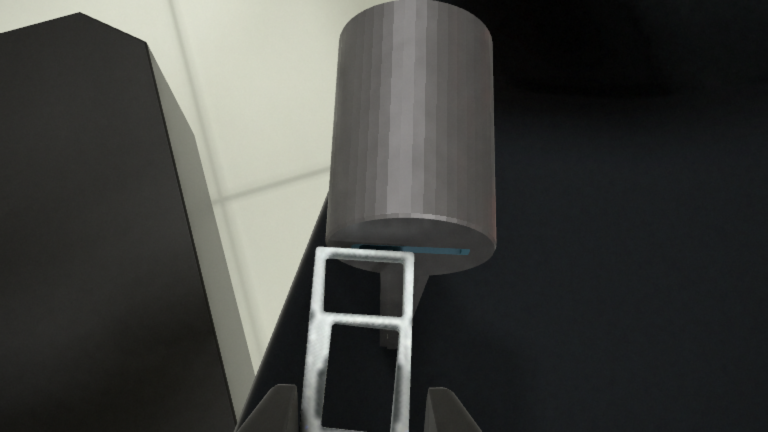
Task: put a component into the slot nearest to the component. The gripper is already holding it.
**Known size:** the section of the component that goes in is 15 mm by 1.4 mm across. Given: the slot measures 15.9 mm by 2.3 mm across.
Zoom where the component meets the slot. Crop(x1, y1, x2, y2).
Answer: crop(190, 112, 510, 432)
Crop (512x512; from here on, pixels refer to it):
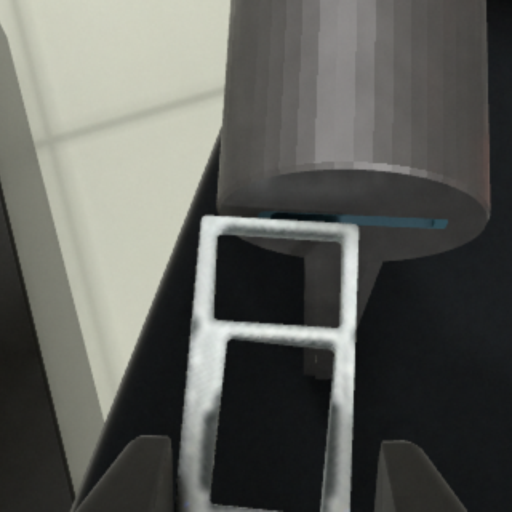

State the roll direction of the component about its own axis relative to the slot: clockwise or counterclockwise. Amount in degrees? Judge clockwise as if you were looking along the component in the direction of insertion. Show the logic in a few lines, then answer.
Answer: Across its leading end, its midline runs from (201, 214) to (358, 225)
Matched to the slot, that would run from (201, 216) to (358, 223)
So it's rolled about 5° clockwise
=> Clockwise, 5°

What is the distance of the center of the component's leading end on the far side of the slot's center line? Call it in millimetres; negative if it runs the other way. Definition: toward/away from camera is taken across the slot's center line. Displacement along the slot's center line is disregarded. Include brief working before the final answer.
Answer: Leading end at (280, 219), slot at (352, 220)
Gap along the axis ≈ 2.1 mm
Pushed straight in, it lands at (281, 198)
Its miss has a component of 19.1 px towards the camera
Scale that way ≈ 3.68 px/mm
Offset = 19.1 / 3.68 = 5.2 mm
=> -5.2

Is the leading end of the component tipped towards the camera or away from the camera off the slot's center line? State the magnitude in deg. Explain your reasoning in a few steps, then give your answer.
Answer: If it were straight, the component would be seen about 70° from end-on
It's seen about 72° from end-on
Its rear end leans 72 - 70 = 2° away from the camera, so its leading end points towards the camera
=> Towards, 2°

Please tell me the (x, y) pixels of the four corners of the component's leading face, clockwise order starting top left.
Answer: (201, 211), (358, 223), (356, 227), (200, 216)

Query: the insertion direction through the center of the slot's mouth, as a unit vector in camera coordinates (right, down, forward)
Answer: [0.04, -0.92, 0.38]

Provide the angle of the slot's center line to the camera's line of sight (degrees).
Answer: 70°

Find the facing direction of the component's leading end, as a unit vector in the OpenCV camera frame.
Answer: [0.04, -0.93, 0.35]

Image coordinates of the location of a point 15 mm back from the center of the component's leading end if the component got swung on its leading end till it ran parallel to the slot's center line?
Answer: (272, 379)

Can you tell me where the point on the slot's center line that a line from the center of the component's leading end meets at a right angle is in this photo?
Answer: (352, 240)
